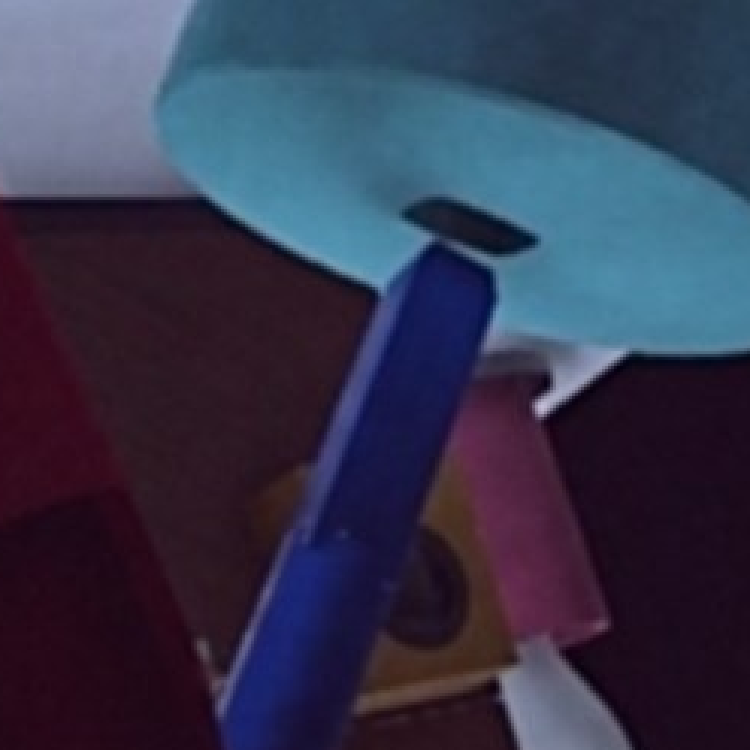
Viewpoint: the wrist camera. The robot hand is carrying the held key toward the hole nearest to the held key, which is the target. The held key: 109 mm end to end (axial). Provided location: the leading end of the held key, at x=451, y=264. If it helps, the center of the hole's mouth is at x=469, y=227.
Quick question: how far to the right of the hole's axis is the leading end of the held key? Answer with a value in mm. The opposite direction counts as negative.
-0.5

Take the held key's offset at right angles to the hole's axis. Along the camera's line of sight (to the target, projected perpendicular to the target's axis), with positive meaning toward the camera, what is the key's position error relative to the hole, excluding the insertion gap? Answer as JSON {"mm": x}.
{"mm": -1.8}

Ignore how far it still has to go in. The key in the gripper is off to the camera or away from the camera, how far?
Away from the camera, 1.8 mm.

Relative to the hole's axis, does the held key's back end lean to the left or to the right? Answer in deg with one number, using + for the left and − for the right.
3

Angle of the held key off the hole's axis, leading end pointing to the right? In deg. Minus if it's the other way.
3

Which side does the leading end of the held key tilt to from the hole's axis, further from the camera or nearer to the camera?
Further

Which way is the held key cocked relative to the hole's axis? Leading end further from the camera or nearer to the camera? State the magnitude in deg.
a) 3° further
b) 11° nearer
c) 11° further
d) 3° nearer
c

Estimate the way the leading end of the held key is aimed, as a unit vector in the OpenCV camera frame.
[0.37, -0.78, 0.51]

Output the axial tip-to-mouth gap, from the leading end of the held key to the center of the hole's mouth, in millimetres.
3.2 mm

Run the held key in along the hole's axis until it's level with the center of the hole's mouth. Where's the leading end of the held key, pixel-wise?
x=461, y=231
